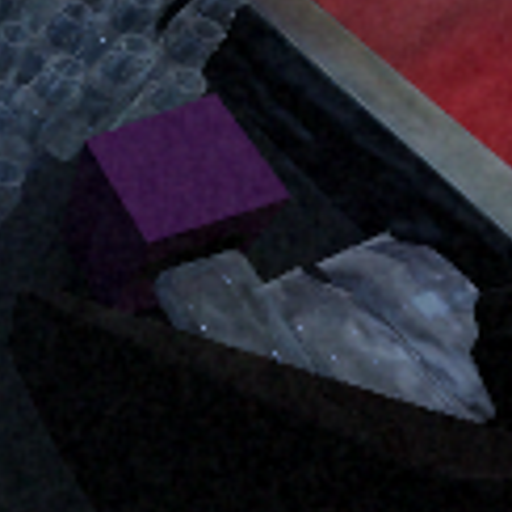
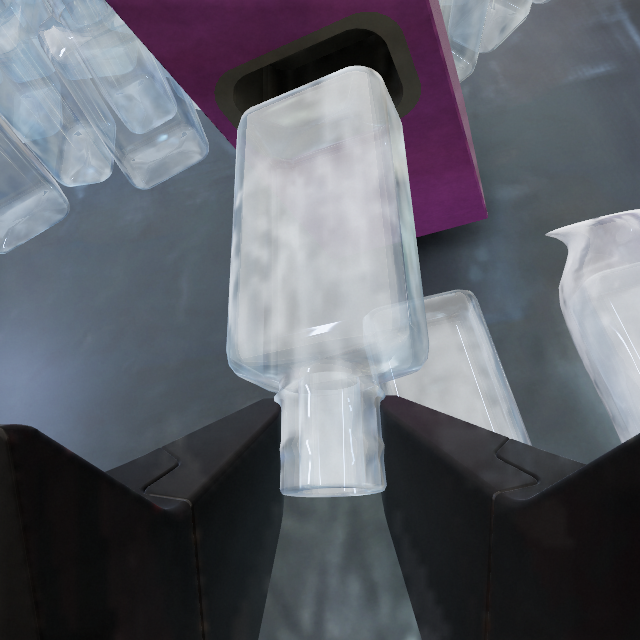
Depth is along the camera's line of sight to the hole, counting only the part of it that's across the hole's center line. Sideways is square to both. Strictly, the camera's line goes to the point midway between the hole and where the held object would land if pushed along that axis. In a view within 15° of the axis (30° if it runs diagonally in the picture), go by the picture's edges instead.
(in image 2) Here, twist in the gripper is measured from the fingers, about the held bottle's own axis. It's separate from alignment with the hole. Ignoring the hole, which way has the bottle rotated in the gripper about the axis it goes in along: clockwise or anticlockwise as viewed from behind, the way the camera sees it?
anticlockwise
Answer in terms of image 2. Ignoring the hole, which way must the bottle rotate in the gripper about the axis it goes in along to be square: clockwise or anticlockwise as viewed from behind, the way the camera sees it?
clockwise
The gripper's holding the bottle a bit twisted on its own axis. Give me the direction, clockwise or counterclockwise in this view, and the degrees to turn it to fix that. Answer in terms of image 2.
Clockwise, 25°
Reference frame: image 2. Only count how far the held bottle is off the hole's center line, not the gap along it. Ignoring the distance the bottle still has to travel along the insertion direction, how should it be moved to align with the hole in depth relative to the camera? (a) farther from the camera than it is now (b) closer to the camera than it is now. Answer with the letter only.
b
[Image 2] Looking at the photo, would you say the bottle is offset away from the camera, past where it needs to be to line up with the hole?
Yes
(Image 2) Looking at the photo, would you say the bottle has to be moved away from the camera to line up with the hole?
No
